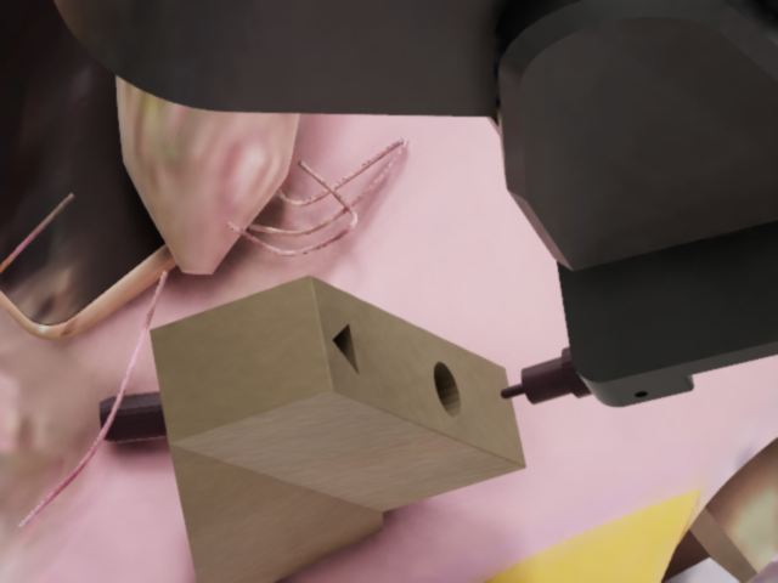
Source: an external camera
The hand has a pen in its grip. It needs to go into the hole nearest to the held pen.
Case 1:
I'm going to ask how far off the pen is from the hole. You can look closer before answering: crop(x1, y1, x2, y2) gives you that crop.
crop(400, 310, 590, 500)
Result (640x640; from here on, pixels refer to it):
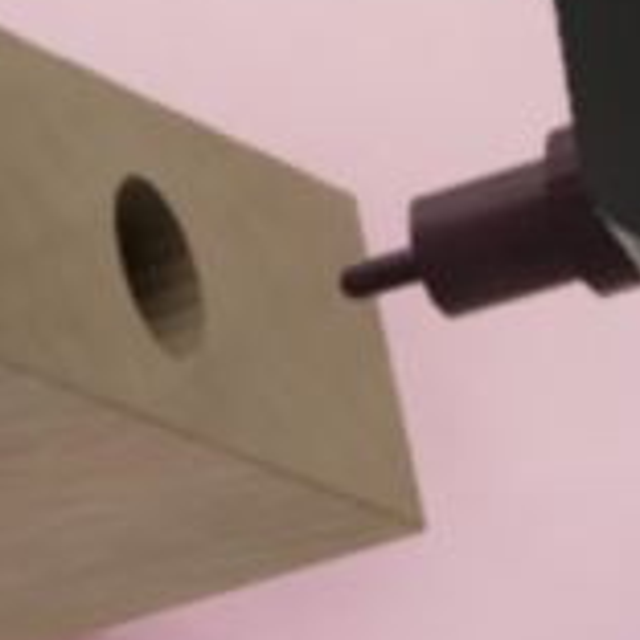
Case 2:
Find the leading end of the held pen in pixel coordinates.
[340, 286]
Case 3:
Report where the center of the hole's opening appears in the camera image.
[160, 270]
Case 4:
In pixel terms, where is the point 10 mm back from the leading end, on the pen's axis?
[474, 245]
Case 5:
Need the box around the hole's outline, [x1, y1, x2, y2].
[114, 174, 205, 366]
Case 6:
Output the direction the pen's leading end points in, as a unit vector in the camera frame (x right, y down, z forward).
[-0.88, 0.29, 0.36]
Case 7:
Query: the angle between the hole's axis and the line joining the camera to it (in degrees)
70
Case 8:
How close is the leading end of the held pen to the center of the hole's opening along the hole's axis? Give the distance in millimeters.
10 mm
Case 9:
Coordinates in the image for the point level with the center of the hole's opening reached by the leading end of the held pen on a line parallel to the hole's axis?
[201, 330]
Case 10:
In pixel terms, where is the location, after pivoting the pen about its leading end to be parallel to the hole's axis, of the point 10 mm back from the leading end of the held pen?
[474, 244]
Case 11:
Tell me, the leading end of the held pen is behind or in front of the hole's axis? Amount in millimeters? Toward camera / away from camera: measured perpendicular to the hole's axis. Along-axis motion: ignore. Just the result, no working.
4 mm behind
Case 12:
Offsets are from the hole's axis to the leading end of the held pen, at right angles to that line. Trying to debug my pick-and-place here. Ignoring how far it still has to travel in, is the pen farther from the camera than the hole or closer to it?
Farther
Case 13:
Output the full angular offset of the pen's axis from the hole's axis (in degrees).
1
